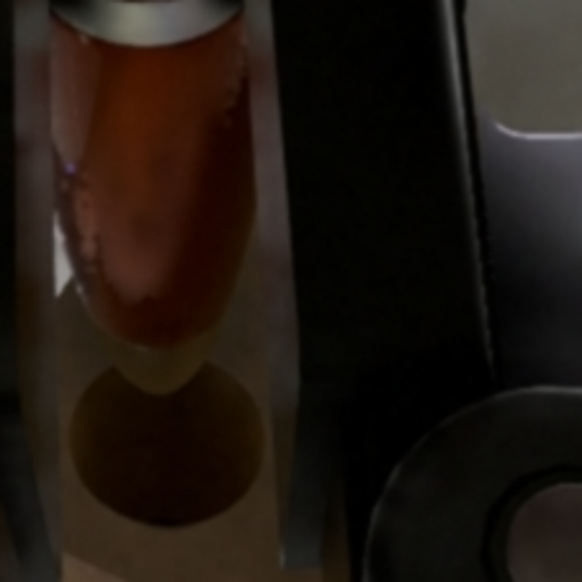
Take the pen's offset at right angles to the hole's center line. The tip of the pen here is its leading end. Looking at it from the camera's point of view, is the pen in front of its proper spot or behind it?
behind
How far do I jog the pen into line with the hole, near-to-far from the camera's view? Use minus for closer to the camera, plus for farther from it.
-3.9 mm
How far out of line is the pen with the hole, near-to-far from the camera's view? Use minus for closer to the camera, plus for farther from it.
+3.9 mm
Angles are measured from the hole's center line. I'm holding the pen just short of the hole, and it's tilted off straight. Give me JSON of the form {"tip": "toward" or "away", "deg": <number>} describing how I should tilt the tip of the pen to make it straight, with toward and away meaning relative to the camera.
{"tip": "toward", "deg": 6.7}
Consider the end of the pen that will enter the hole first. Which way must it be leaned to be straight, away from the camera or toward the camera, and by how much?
Toward the camera, 6.7°
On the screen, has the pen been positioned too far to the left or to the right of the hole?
It has been positioned too far to the left.
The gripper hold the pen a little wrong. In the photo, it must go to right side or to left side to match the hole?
Right side
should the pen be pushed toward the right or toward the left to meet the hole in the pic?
toward the right
